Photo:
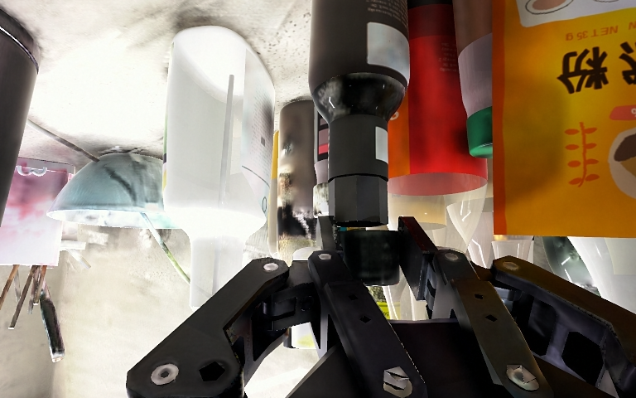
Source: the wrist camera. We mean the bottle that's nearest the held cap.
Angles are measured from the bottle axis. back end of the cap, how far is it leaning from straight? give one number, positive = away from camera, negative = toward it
+3.8°
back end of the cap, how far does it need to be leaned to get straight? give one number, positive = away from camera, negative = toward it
-3.8°
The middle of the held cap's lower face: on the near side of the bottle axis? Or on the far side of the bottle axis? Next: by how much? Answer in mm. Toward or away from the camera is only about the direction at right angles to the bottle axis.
Hard to tell from this view: probably between 8.0 mm to the near side and 9.0 mm to the far side. A closer look or another angle would help.
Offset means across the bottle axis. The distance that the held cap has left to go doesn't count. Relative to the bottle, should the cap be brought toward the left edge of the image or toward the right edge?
It should be brought toward the left edge.
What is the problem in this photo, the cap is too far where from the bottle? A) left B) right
B
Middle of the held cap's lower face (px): (363, 231)
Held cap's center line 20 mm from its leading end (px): (364, 274)
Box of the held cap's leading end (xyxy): [328, 229, 398, 232]
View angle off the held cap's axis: 87.8°
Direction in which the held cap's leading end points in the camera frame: [-0.01, -0.99, 0.13]
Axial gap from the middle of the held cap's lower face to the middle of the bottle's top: 3.4 mm
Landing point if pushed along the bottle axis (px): (363, 224)
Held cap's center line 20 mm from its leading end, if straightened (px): (364, 274)
